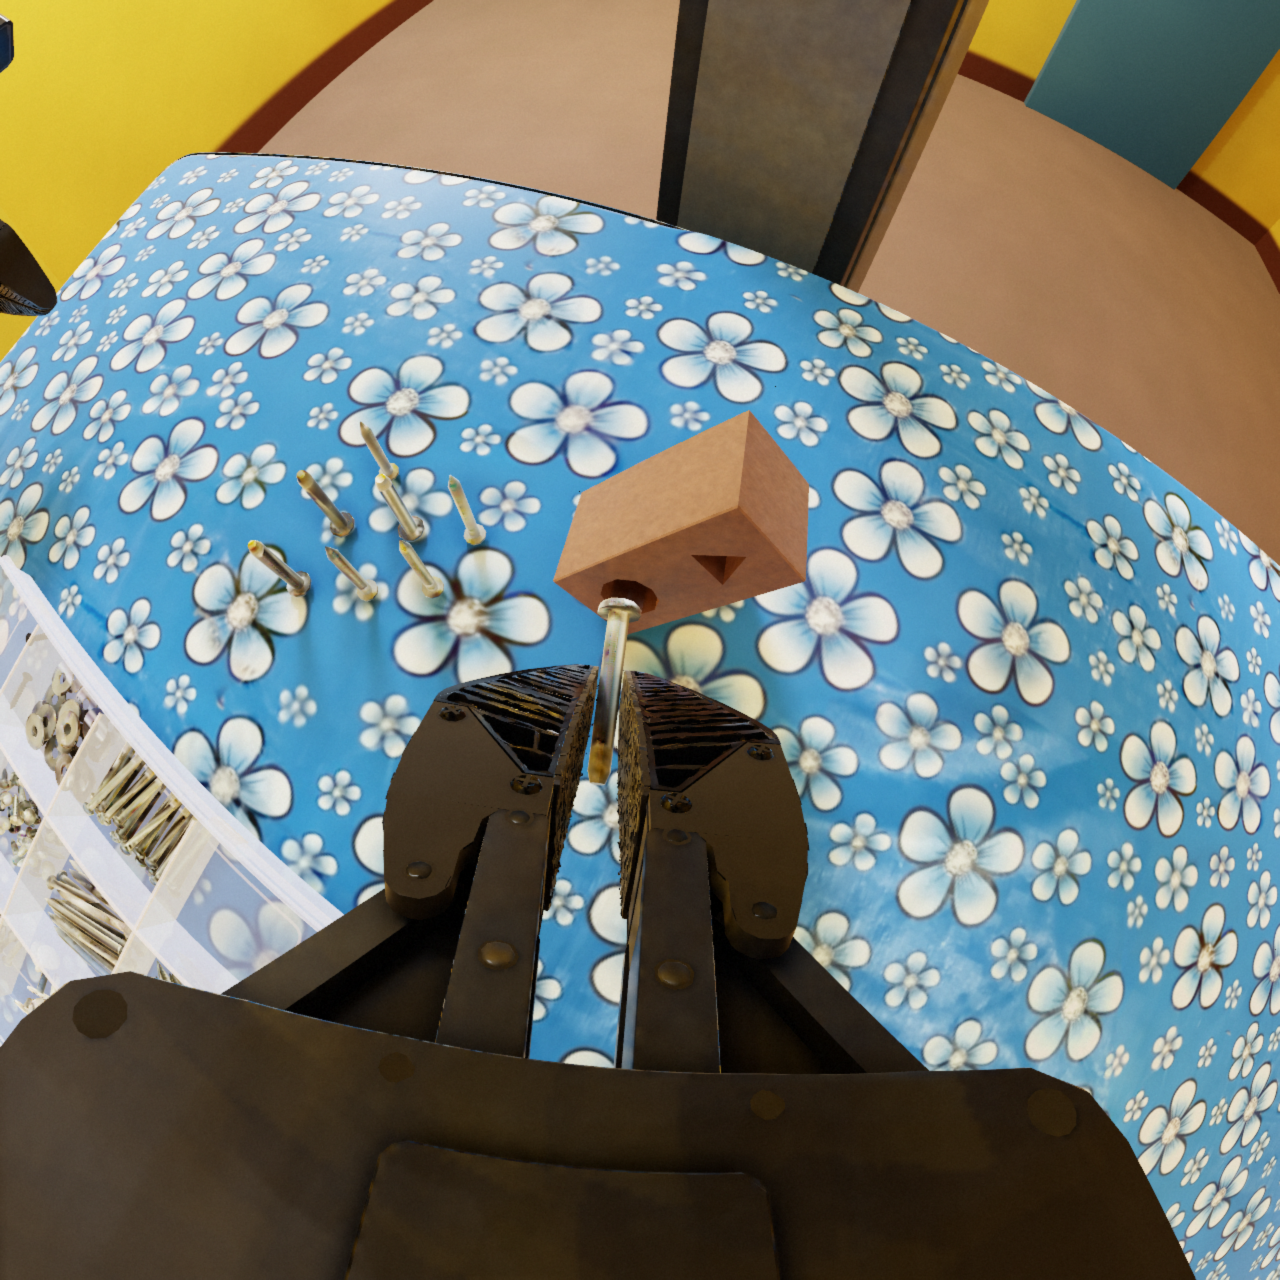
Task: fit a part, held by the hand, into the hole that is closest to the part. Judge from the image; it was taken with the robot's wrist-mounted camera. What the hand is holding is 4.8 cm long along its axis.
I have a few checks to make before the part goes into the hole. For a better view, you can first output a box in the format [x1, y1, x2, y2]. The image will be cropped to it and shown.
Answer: [460, 440, 770, 750]
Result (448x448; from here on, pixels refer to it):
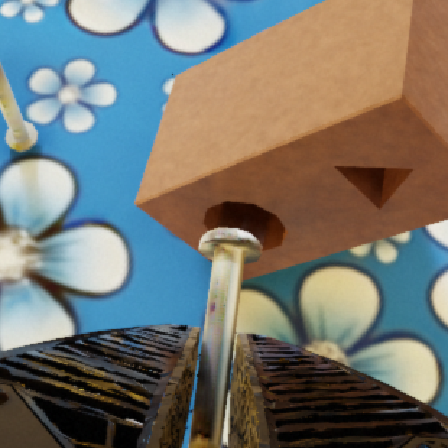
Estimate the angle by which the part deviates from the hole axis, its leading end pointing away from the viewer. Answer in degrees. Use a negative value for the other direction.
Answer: -8
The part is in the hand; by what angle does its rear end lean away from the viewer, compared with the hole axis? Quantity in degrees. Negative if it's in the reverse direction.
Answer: +8
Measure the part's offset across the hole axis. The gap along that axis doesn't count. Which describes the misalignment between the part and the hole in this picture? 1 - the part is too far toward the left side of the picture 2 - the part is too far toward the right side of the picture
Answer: 1
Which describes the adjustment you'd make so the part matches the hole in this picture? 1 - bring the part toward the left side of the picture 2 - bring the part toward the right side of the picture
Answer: 2
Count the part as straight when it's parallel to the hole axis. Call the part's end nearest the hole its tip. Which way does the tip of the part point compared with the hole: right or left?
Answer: Left
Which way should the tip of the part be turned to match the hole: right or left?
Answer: Right
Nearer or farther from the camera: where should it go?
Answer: farther
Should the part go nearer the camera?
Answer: No
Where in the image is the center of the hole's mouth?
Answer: (244,227)
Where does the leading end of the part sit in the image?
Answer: (232,235)
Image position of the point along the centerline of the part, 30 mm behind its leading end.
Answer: (211,393)
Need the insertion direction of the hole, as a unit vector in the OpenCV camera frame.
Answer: [0.18, -0.85, 0.50]
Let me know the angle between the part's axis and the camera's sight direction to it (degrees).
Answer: 65°
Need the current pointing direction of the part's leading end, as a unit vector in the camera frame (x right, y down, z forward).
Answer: [0.11, -0.92, 0.37]
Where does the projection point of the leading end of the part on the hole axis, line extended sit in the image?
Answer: (238,256)
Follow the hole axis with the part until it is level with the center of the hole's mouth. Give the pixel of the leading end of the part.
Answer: (239,205)
